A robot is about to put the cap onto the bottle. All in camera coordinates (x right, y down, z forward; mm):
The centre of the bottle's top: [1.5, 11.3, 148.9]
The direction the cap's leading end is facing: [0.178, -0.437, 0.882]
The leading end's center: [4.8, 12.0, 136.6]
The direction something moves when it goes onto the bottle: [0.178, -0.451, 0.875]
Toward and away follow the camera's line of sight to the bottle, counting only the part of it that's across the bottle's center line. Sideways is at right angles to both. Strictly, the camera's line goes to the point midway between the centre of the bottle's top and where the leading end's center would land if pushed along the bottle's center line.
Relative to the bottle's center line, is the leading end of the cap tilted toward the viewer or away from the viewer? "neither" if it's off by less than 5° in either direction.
neither
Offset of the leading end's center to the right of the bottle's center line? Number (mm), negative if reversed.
4
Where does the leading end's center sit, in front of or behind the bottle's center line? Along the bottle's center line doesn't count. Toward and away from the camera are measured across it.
In front
